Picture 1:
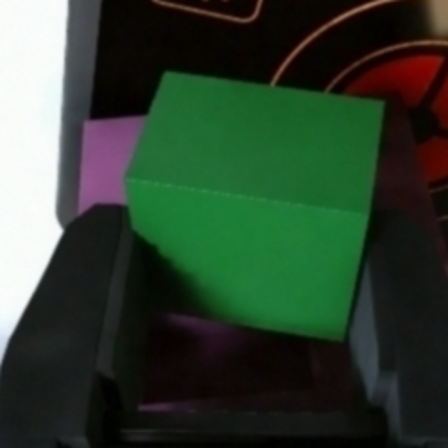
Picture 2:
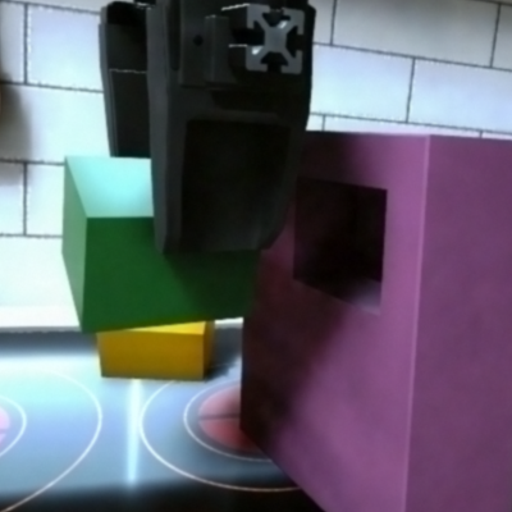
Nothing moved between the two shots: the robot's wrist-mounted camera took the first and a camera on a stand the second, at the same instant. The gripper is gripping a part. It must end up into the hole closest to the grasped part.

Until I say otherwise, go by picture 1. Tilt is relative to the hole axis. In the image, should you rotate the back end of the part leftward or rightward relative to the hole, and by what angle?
Leftward, 4°
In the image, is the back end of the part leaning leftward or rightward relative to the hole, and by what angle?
Rightward, 4°
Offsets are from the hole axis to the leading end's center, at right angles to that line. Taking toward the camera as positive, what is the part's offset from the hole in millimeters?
1.5 mm
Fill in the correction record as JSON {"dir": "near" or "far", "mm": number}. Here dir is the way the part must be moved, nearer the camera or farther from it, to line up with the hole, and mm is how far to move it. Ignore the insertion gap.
{"dir": "far", "mm": 1.5}
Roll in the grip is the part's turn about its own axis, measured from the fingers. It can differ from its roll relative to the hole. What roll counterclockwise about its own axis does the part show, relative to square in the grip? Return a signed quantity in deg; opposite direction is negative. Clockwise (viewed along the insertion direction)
-10
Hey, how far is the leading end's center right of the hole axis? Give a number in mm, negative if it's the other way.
9.5
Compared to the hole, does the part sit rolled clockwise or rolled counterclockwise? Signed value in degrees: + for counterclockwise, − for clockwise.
-15
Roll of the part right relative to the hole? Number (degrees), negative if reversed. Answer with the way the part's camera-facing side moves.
-15
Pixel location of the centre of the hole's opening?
[219, 337]
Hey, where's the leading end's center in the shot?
[256, 272]
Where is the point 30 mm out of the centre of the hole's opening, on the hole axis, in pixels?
[205, 256]
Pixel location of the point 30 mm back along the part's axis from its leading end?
[259, 166]
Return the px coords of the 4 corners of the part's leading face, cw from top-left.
[178, 209], [358, 237], [343, 342], [146, 309]
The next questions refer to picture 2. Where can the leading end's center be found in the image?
[231, 233]
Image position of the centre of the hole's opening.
[334, 239]
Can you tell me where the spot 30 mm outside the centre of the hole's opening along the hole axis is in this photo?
[227, 245]
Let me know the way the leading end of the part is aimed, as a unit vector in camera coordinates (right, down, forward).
[0.85, -0.01, 0.53]
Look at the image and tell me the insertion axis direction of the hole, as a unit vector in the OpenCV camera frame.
[0.81, -0.03, 0.58]
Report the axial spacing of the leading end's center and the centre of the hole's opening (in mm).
24.9 mm
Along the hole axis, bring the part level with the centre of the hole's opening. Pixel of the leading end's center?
[315, 229]
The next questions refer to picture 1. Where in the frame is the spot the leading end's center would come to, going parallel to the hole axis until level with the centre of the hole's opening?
[261, 337]
